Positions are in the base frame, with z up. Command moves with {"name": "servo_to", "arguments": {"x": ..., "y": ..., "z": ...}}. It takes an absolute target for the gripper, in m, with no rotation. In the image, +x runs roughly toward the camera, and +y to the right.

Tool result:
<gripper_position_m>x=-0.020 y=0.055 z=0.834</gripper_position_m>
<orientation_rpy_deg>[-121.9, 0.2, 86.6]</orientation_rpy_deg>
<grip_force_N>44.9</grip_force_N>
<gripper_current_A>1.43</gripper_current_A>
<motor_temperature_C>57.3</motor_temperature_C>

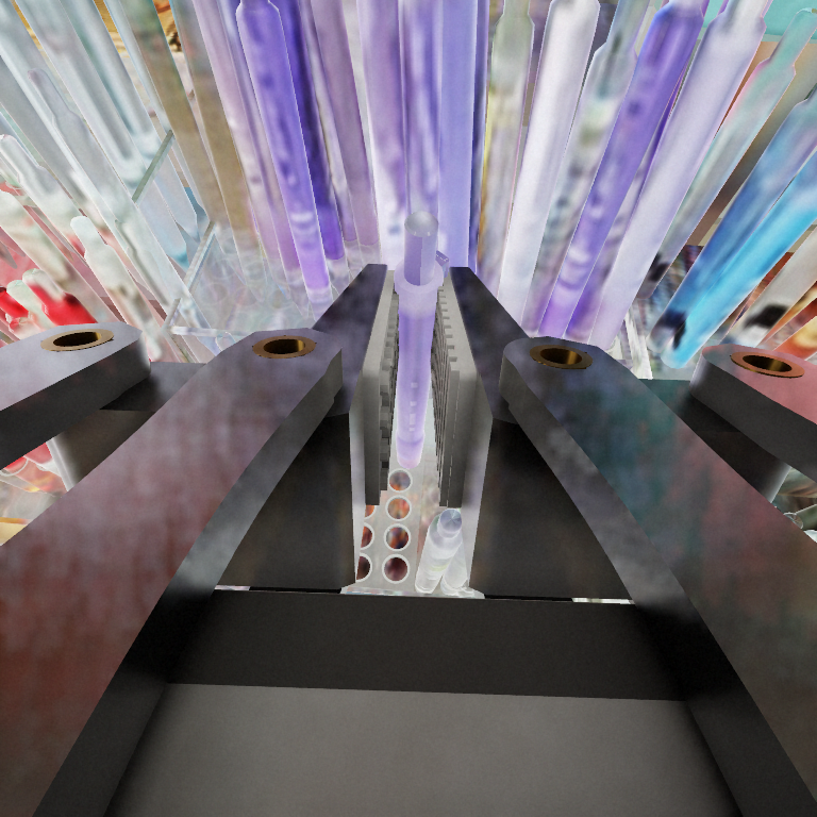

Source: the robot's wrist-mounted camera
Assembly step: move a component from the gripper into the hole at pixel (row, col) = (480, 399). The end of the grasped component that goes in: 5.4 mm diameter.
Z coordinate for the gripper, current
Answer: 0.834 m

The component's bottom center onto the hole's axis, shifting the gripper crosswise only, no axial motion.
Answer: {"name": "servo_to", "arguments": {"x": -0.025, "y": 0.051, "z": 0.834}}

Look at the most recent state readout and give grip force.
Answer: 44.9 N
